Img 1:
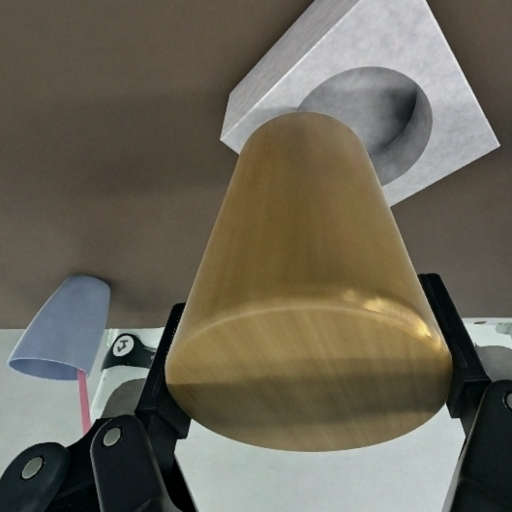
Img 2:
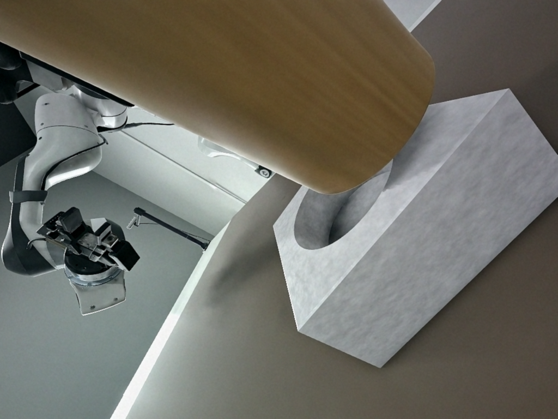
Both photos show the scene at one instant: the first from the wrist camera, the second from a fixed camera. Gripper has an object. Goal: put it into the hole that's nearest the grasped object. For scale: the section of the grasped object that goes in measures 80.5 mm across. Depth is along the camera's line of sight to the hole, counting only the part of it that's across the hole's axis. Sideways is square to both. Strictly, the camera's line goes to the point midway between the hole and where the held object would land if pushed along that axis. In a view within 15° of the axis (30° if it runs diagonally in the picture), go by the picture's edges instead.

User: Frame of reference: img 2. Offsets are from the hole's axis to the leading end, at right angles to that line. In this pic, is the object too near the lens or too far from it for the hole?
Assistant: Too near

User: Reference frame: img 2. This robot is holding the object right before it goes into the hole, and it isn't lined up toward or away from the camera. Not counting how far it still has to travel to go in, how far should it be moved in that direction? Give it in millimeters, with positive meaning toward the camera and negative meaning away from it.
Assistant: -8.6 mm

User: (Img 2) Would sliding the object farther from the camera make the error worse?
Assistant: No

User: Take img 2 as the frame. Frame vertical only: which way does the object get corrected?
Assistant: Toward the bottom

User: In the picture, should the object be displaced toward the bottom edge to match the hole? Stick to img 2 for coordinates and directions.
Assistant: Yes

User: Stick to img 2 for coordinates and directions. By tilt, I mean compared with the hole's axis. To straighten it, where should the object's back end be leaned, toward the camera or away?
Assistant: It should be leaned away from the camera.

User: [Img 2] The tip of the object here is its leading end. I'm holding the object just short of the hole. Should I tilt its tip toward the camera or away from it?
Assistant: Toward the camera.

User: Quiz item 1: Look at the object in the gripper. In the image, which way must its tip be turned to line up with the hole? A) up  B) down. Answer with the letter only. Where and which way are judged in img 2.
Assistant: B
